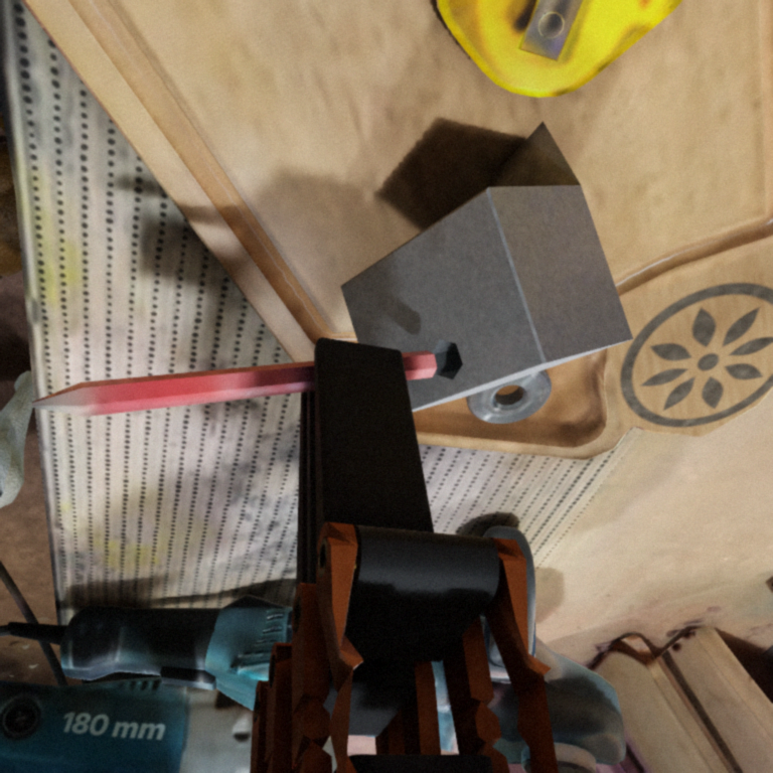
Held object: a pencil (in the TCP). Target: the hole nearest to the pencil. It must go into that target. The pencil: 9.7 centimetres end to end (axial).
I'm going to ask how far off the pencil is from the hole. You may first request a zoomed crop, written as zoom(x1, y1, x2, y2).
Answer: zoom(390, 310, 520, 440)
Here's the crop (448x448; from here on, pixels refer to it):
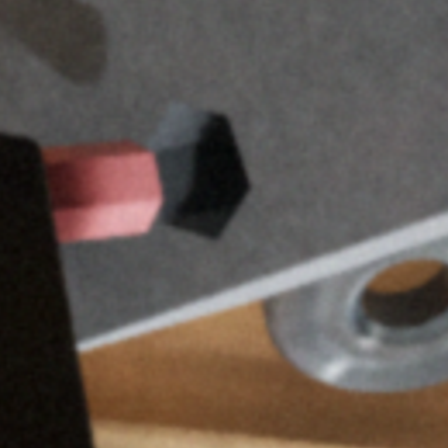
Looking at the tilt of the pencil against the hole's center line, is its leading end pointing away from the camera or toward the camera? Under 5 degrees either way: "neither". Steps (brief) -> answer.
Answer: If it were straight, the pencil would be seen about 48° from end-on
It's seen about 58° from end-on
Its back end leans 58 - 48 = 10° away from the camera, so its leading end points toward the camera
So: Toward
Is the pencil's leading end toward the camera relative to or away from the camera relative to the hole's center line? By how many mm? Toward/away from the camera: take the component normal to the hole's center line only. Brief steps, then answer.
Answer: Leading end at (137, 186), hole at (194, 170)
Gap along the axis ≈ 10.9 mm
Pushed straight in, it lands at (232, 163)
Its miss has a component of 38.2 px toward the camera
Scale that way ≈ 8.38 px/mm
Offset = 38.2 / 8.38 = 4.6 mm
So: 4.6 mm toward
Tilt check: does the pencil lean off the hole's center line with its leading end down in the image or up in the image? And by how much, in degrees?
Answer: 6 degrees down
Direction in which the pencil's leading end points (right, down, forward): [0.88, -0.10, 0.47]
